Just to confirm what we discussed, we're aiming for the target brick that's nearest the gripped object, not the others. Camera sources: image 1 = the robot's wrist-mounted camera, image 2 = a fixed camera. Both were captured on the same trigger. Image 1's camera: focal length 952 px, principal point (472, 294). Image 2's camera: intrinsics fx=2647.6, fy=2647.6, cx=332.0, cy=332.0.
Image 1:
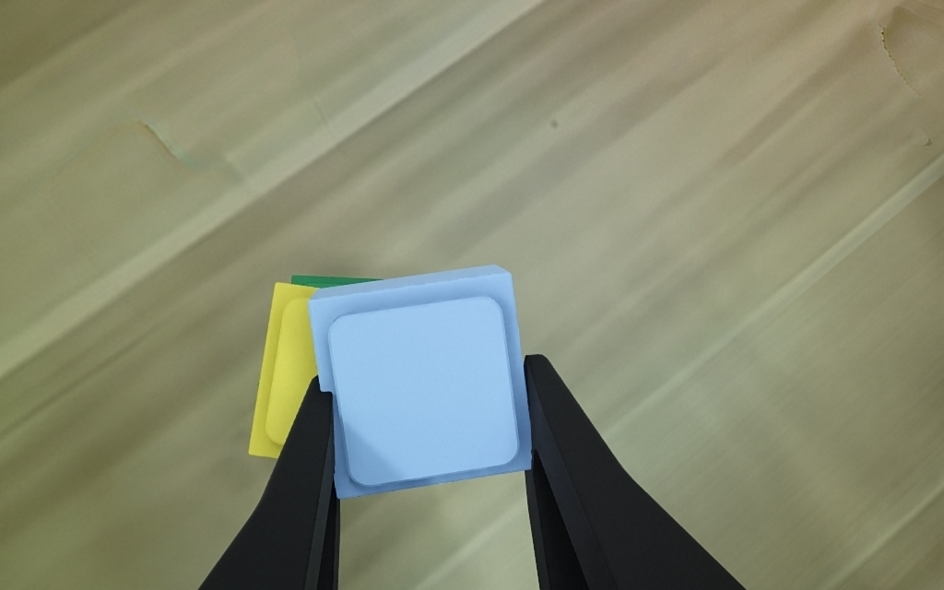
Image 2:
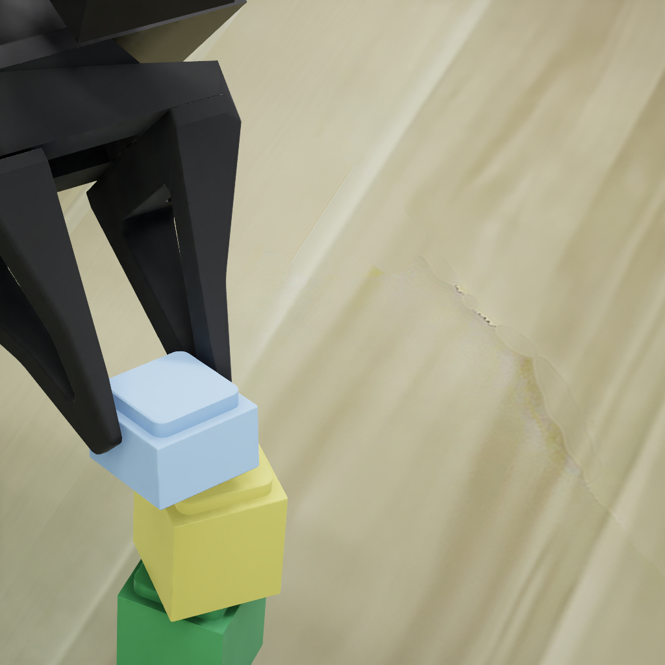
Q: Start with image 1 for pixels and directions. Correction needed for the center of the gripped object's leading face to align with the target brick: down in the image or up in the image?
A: down
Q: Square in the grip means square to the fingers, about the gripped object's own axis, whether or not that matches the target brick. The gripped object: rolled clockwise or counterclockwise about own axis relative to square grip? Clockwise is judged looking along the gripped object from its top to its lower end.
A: counterclockwise
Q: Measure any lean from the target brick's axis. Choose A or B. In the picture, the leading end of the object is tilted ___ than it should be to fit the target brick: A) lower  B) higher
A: B
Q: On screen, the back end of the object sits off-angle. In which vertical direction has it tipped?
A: Down
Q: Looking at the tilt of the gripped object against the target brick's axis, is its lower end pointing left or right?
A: right
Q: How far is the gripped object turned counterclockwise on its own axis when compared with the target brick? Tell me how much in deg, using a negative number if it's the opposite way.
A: 16
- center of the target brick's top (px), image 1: (348, 377)
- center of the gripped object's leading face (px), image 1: (419, 365)
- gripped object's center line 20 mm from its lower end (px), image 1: (424, 387)
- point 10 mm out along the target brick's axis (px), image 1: (349, 375)
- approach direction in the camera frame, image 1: [-0.14, 0.12, 0.98]
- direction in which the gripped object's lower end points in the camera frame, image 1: [-0.10, -0.10, 0.99]
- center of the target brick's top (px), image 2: (211, 458)
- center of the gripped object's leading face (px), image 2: (174, 463)
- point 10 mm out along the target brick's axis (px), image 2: (212, 431)
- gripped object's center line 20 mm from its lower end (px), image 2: (171, 398)
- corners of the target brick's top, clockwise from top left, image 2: (146, 435), (240, 413), (277, 481), (181, 505)
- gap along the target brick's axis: 5.4 mm
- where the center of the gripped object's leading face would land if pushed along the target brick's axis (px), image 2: (173, 477)
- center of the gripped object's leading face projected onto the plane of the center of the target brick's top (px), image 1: (416, 367)
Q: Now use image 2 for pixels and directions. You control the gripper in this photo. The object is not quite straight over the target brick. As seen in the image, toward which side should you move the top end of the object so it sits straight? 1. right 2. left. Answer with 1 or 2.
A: 1
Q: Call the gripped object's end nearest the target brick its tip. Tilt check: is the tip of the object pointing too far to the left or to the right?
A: right
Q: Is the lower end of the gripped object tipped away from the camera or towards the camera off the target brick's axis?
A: towards
